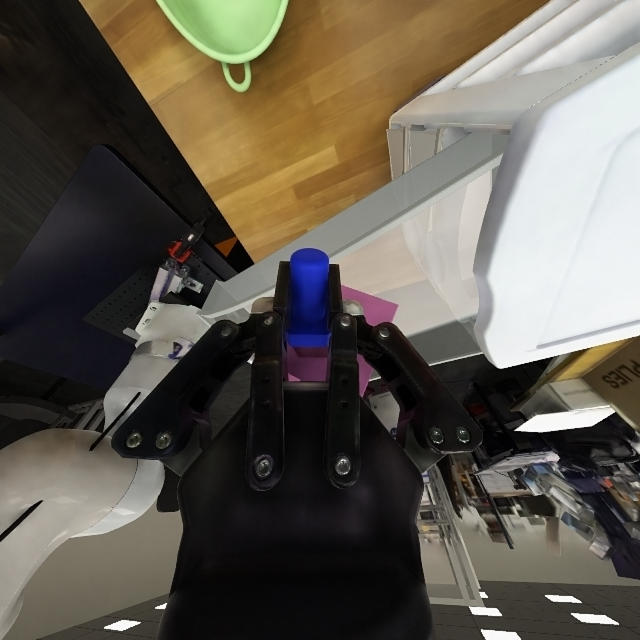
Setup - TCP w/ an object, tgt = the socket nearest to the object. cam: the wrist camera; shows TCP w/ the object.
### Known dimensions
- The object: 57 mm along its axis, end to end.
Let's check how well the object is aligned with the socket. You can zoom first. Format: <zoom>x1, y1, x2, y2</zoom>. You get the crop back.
<zoom>190, 200, 380, 390</zoom>
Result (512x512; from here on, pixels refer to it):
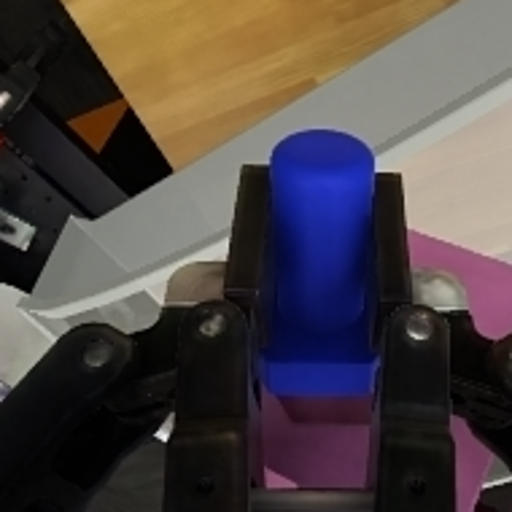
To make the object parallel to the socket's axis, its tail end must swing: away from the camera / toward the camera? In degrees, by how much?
0°
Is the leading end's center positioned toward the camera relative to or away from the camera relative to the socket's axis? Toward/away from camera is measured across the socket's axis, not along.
toward
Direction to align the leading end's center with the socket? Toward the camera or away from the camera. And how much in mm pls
10.9 mm away
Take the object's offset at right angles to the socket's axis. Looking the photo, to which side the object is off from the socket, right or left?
Left
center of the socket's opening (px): [334, 369]
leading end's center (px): [320, 335]
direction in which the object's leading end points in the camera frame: [-0.05, 0.71, 0.71]
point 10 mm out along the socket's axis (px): [335, 349]
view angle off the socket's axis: 40°
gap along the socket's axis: 28.1 mm
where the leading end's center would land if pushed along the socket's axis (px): [319, 394]
